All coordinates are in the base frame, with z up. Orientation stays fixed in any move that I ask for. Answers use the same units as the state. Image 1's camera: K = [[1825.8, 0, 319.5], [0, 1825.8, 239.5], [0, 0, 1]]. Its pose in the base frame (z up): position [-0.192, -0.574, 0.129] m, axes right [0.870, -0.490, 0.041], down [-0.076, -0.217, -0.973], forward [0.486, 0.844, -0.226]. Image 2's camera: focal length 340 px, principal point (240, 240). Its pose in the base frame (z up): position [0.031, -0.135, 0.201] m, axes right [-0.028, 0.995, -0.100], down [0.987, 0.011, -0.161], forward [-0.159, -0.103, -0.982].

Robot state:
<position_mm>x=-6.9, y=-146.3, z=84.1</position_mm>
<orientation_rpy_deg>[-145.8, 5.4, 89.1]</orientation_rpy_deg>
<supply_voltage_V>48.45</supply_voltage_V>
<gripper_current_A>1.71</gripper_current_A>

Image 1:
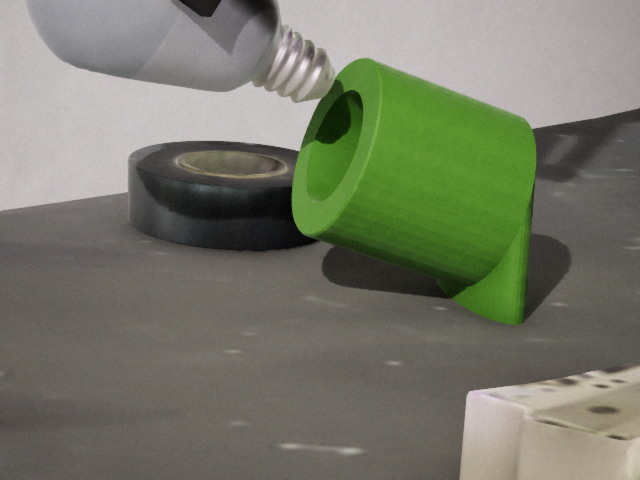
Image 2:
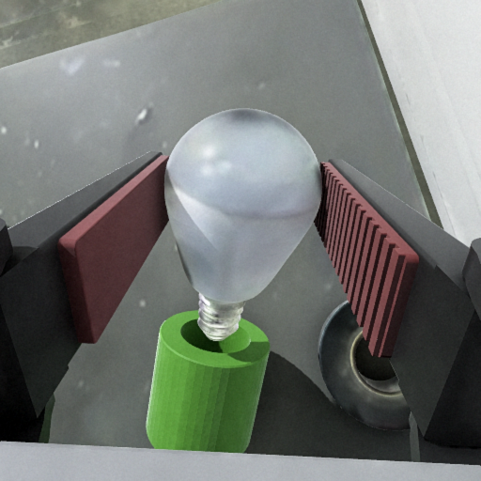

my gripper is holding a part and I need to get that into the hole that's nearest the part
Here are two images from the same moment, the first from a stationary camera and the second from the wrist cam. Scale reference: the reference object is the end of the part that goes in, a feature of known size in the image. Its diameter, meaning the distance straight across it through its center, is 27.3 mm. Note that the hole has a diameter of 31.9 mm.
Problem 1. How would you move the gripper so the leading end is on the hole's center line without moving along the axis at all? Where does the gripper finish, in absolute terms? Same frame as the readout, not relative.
x=-12.1, y=-147.7, z=70.6
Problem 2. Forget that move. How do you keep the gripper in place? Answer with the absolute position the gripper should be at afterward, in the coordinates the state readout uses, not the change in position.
x=-6.9, y=-146.3, z=84.1
